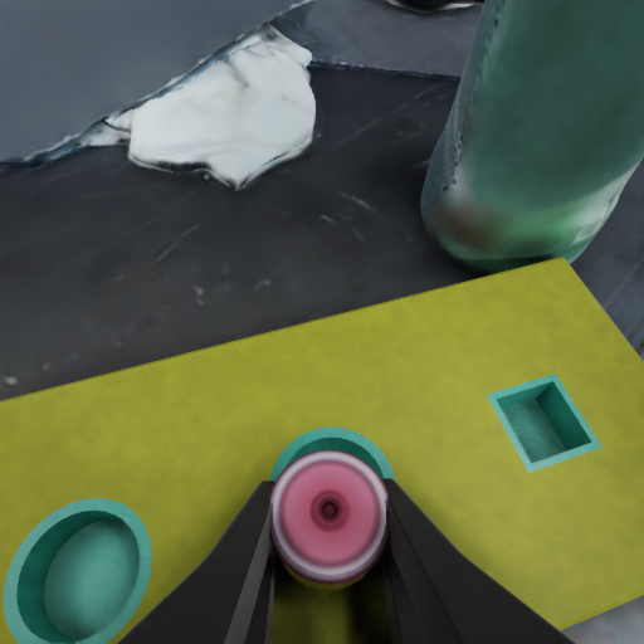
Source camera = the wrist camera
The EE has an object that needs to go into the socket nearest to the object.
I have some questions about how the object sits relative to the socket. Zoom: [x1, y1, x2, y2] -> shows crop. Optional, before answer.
[150, 294, 500, 644]
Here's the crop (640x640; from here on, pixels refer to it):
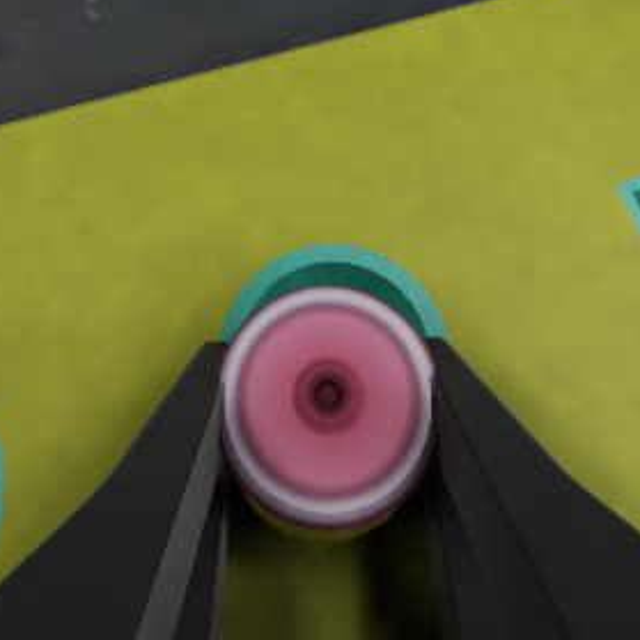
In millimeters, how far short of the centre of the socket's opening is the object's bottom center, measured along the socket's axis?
Unclear when looking along the axis: about 0 to 10 mm. A side view would settle it.
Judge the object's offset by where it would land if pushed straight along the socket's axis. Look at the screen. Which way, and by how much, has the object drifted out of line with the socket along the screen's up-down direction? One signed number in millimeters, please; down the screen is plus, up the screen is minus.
+9.3 mm
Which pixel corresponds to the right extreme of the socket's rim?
(431, 357)
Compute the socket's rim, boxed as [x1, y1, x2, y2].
[238, 262, 430, 462]
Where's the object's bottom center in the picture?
(324, 427)
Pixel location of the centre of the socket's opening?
(334, 356)
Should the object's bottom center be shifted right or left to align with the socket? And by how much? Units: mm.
right, 1.5 mm
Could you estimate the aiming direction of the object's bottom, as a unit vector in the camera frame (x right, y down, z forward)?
[-0.01, 0.55, 0.84]
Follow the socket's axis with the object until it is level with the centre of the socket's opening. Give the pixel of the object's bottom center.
(324, 430)
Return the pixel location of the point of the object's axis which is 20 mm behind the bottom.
(328, 395)
